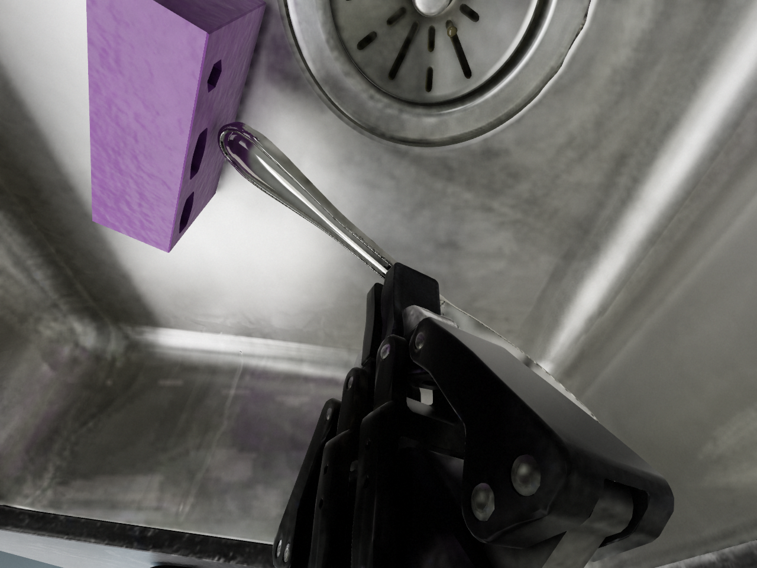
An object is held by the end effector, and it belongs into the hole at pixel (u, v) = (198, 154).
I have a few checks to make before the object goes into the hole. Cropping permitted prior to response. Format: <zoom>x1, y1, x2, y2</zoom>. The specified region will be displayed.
<zoom>90, 0, 370, 280</zoom>
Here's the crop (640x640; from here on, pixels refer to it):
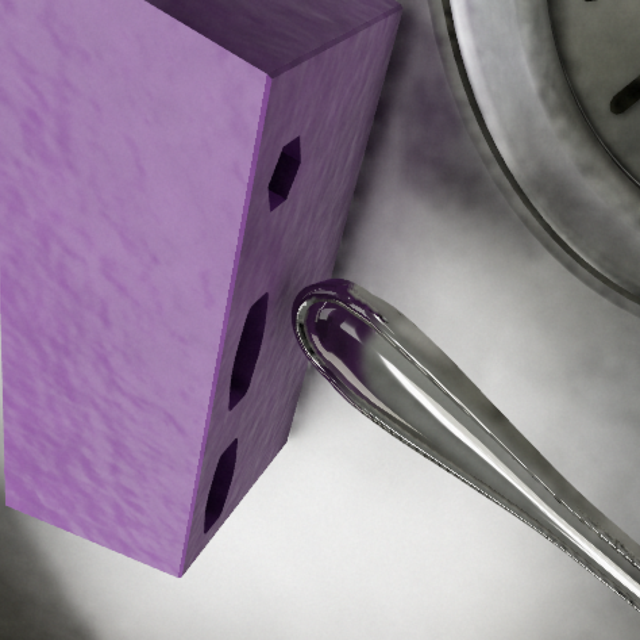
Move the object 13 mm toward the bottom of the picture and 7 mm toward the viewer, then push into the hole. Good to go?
Not yet. Tilt the object's rear end 12.4 degrees toward the top of the picture and 13.6 degrees away from the viewer, pivoting on its leading end. Then make that move, and push it straight in.
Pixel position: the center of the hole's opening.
x=248, y=353
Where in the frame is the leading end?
x=302, y=299
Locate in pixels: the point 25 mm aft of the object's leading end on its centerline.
x=410, y=389
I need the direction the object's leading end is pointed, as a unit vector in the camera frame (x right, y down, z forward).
[-0.77, -0.63, -0.07]
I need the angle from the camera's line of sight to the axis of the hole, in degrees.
75.8 degrees
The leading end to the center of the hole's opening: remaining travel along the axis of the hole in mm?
3 mm
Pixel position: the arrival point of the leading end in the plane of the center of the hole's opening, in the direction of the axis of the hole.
x=286, y=290
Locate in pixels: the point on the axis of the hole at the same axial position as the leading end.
x=265, y=362
